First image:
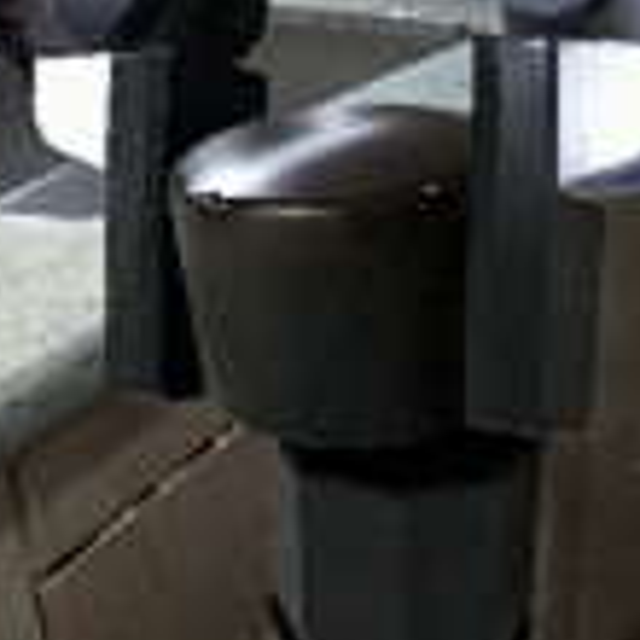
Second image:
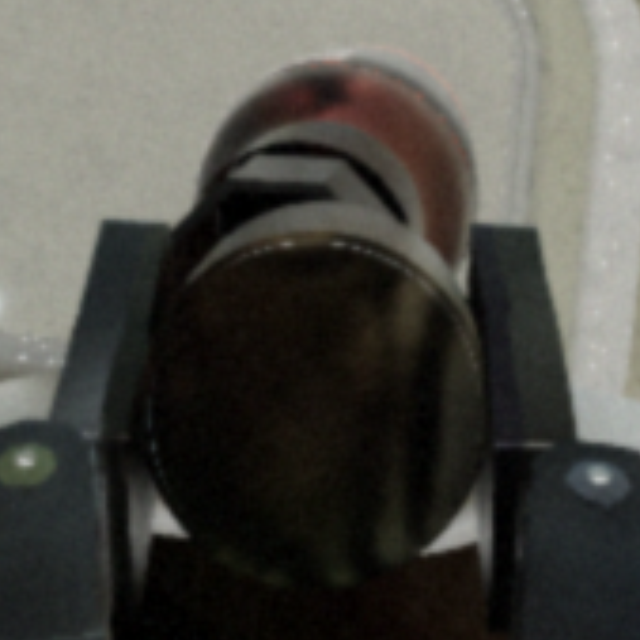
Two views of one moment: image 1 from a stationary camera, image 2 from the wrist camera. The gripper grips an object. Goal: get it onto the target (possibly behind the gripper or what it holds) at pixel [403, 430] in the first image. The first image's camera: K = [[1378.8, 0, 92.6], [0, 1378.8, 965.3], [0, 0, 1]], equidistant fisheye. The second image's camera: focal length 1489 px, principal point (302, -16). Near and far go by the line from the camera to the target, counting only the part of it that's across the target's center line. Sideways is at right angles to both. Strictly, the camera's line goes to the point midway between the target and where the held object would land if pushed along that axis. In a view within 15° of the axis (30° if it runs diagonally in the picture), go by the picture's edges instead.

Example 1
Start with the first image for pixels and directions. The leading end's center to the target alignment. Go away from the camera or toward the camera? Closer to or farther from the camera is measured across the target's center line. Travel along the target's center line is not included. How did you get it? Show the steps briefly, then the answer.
The first image: leading end at (367, 370), target at (403, 430)
The second image: leading end at (323, 356), target at (271, 299)
Let g be the gap along the axis, d the offset away from the first image's camera, and s the offset to the right in the first image
s ≈ -3.7 mm
In the first image it looks 6.4 mm out along the axis: 0.88 g + 0.48 d + 0.01 s = 6.4
In the second image it looks 8.2 mm across the axis (right is positive): 0.82 d - 0.57 s = 8.2
Solving: g = 3.3 mm, d = 7.4 mm
=> toward

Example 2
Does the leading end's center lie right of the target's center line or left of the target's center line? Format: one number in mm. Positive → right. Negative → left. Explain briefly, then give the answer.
Leading end at (367, 370), target at (403, 430)
Gap along the axis ≈ 3.2 mm
Pushed straight on, it lands at (367, 397)
Its miss has a component of 35.3 px left
Scale that way ≈ 9.47 px/mm
Offset = 35.3 / 9.47 = 3.7 mm
=> -3.7

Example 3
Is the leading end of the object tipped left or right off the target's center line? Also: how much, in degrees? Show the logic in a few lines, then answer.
Leading end at (367, 370)
20 mm back along its center line: (342, 198)
If it were straight, that would be at (361, 196)
The difference has a component of 18.5 px left
At about 10.1 px/mm, that's 18.5 / 10.1 = 1.8 mm
Its back end leans asin(1.8 / 20) = 5° that way, so its leading end points right
=> right, 5°

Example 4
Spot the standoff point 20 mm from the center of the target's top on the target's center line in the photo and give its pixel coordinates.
(401, 252)

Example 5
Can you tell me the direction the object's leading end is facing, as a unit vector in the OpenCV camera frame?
[0.22, 0.63, 0.75]

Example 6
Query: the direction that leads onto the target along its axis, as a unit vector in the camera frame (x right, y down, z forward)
[0.13, 0.63, 0.76]

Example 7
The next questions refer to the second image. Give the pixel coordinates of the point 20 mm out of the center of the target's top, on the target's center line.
(242, 342)

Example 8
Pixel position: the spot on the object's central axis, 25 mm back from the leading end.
(315, 413)

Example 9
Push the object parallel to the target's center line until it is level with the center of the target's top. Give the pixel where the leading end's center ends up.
(326, 348)
